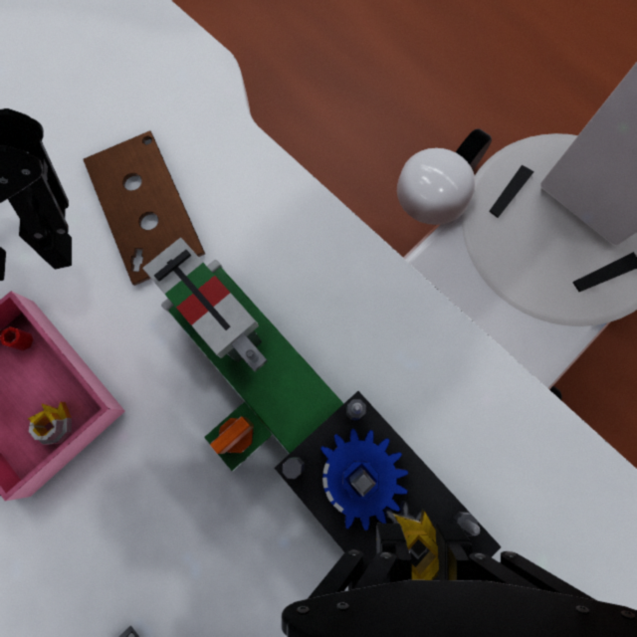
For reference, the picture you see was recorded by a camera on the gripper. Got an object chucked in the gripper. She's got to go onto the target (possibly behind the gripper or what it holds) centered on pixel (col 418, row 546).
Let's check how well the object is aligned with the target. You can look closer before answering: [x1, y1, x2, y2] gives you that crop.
[370, 490, 480, 600]
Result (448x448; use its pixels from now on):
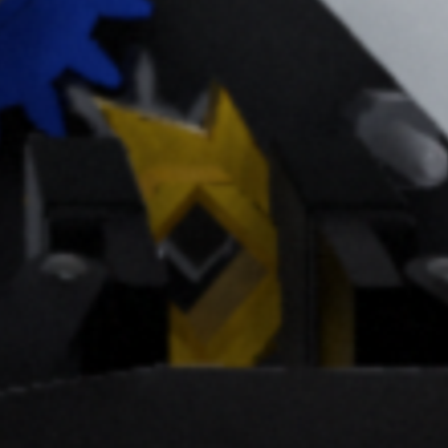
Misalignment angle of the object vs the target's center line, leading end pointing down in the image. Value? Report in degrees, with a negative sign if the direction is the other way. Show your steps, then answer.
Leading end at (179, 243)
10 mm back along its center line: (196, 266)
If it were straight, that would be at (196, 266)
The difference has a component of 0.3 px up in the image
At about 11.57 px/mm, that's 0.3 / 11.57 = 0.0 mm
Its back end leans asin(0.0 / 10) = 0° that way
So: 0
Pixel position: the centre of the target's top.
(195, 229)
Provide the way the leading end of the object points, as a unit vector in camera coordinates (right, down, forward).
[0.03, 0.24, 0.97]
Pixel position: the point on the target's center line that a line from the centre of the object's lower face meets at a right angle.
(210, 248)
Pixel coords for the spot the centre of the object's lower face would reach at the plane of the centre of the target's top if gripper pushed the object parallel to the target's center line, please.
(165, 224)
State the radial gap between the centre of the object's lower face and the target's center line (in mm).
3.1 mm
